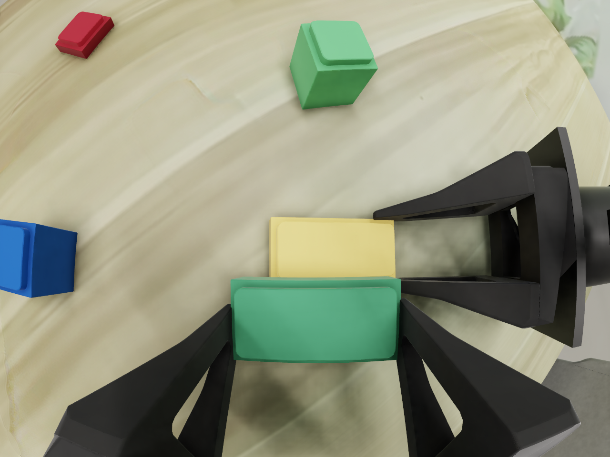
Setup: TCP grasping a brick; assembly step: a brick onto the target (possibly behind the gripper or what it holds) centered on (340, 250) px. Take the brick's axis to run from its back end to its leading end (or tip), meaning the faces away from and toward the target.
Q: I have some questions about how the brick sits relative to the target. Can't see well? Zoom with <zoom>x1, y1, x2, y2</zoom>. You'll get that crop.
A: <zoom>140, 140, 440, 440</zoom>
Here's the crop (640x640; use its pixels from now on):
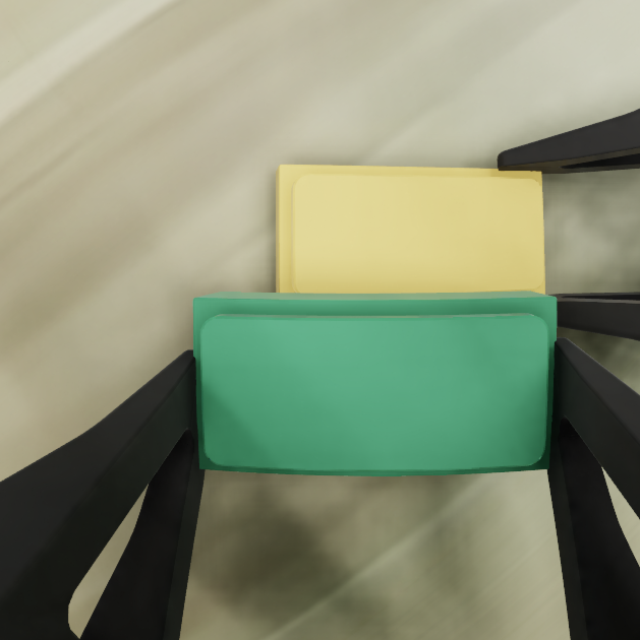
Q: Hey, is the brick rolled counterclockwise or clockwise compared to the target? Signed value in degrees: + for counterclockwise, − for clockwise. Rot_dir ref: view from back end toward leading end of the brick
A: -0.5
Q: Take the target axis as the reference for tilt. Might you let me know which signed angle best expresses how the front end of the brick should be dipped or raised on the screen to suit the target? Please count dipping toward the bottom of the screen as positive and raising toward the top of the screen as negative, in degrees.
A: +3.7°
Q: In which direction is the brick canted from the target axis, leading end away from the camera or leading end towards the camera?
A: Away
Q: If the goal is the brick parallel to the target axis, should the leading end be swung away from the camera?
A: No
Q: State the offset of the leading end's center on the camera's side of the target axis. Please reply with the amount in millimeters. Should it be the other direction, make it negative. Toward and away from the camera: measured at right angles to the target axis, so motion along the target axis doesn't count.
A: 7.2
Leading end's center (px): [374, 370]
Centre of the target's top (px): [426, 235]
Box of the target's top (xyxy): [292, 171, 546, 299]
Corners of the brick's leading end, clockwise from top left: [218, 291], [531, 290], [527, 440], [221, 440]
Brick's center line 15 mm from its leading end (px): [374, 386]
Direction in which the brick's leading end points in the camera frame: [0.04, 0.10, 0.99]
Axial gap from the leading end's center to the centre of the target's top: 8.4 mm
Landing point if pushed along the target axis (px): [365, 364]
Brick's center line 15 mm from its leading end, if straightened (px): [394, 384]
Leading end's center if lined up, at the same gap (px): [439, 233]
